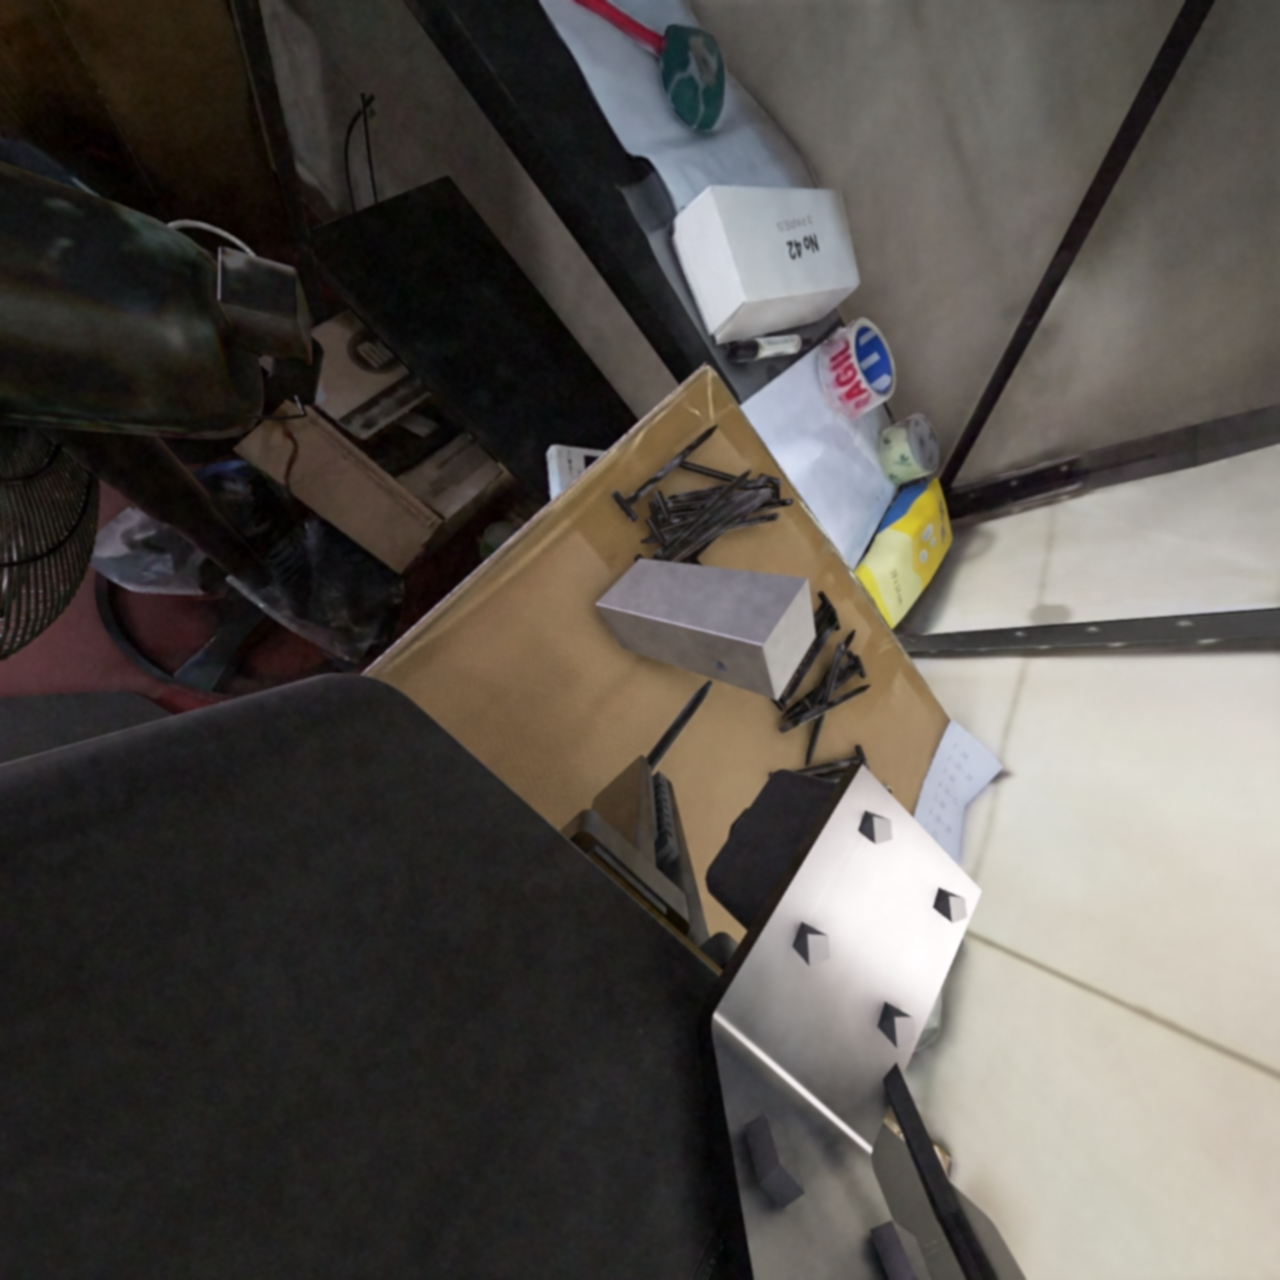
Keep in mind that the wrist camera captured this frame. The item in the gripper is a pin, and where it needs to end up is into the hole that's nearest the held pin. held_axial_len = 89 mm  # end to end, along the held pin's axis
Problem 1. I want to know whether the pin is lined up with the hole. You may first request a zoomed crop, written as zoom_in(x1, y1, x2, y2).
zoom_in(660, 660, 760, 760)
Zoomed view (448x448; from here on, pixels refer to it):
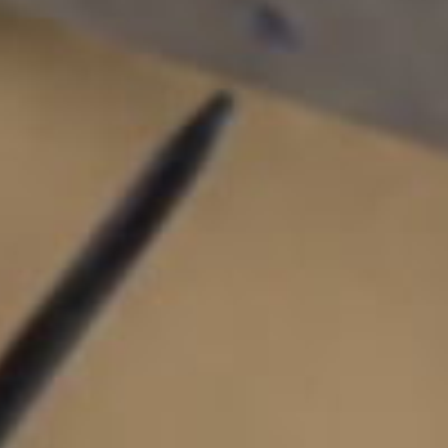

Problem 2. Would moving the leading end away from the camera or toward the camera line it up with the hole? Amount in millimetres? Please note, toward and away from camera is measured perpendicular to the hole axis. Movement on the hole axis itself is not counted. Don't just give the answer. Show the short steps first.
Leading end at (228, 95), hole at (266, 25)
Gap along the axis ≈ 5.9 mm
Pushed straight in, it lands at (261, 48)
Its miss has a component of 21.7 px away from the camera
Scale that way ≈ 5.1 px/mm
Offset = 21.7 / 5.1 = 4.3 mm
Final answer: 4.3 mm toward

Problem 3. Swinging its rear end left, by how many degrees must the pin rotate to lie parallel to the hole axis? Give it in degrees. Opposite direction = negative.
-1

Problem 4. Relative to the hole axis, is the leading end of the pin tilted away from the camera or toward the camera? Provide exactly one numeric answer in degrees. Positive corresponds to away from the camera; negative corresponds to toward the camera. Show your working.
Leading end at (228, 95)
30 mm back along its center line: (42, 346)
If it were straight, that would be at (46, 352)
The difference has a component of 2.6 px toward the camera
At about 3.3 px/mm, that's 2.6 / 3.3 = 0.8 mm
Its rear end leans asin(0.8 / 30) = 2° that way, so its leading end points away from the camera
Final answer: +2
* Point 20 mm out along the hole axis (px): (149, 190)
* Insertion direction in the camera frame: [0.59, -0.69, 0.41]
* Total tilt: 2 deg
